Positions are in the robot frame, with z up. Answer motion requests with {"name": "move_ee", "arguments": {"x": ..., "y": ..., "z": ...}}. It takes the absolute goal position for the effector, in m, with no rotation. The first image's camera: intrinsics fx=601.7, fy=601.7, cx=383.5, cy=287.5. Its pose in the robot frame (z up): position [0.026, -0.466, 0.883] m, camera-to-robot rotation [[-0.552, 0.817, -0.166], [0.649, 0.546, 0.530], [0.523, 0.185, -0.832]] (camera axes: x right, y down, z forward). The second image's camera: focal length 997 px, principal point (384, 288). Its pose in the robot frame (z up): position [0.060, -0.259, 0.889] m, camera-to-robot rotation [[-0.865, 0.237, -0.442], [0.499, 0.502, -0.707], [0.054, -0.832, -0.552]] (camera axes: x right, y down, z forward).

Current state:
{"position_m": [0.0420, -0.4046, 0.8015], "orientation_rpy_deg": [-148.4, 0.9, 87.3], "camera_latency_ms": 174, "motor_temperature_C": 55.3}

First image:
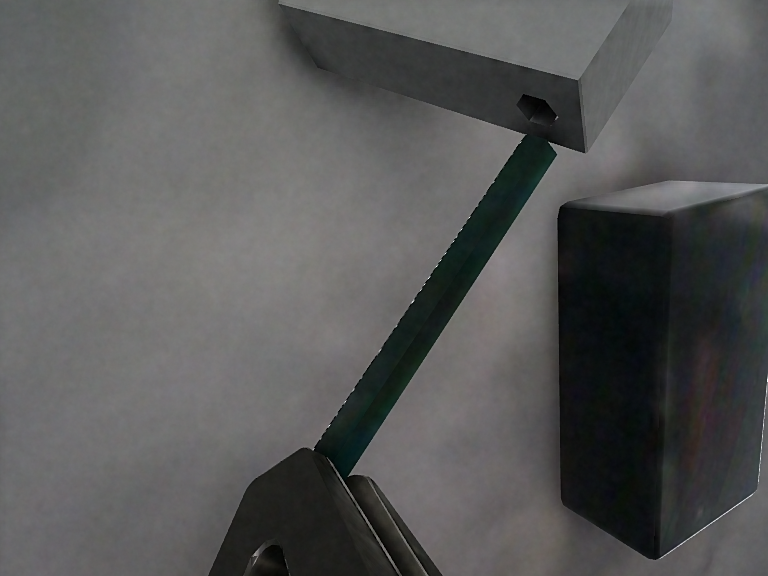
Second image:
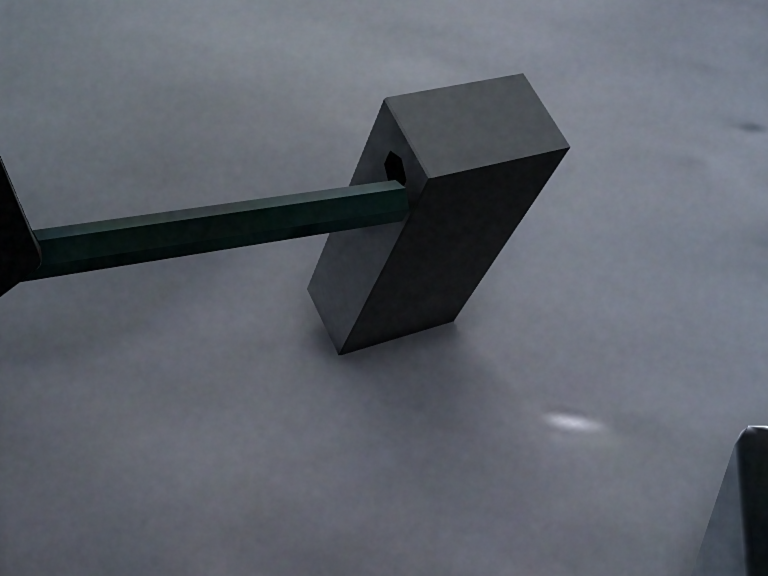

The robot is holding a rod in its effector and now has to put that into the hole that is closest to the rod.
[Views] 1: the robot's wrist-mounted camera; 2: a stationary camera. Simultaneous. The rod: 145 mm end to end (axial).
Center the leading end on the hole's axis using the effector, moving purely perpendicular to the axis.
{"name": "move_ee", "arguments": {"x": 0.0420, "y": -0.4114, "z": 0.8038}}

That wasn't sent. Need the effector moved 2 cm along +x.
{"name": "move_ee", "arguments": {"x": 0.0620, "y": -0.4046, "z": 0.8015}}
